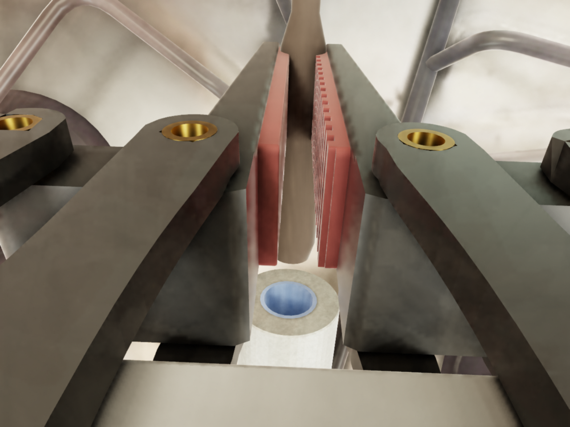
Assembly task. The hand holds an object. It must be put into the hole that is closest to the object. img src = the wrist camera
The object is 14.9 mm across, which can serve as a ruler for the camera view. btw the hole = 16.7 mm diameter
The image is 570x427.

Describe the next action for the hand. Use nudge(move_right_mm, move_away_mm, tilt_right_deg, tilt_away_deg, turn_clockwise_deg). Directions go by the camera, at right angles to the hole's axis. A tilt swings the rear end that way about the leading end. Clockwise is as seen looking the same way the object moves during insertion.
nudge(0.0, -2.0, 0, -2, 0)
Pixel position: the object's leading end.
(291, 256)
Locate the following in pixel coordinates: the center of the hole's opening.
(288, 298)
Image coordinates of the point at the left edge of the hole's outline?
(264, 297)
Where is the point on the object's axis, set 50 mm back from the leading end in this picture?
(300, 103)
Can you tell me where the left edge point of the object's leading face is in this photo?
(272, 255)
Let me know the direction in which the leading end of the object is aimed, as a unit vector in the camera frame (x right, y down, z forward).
[-0.04, 0.90, 0.44]
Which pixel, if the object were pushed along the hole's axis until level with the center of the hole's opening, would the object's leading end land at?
(288, 295)
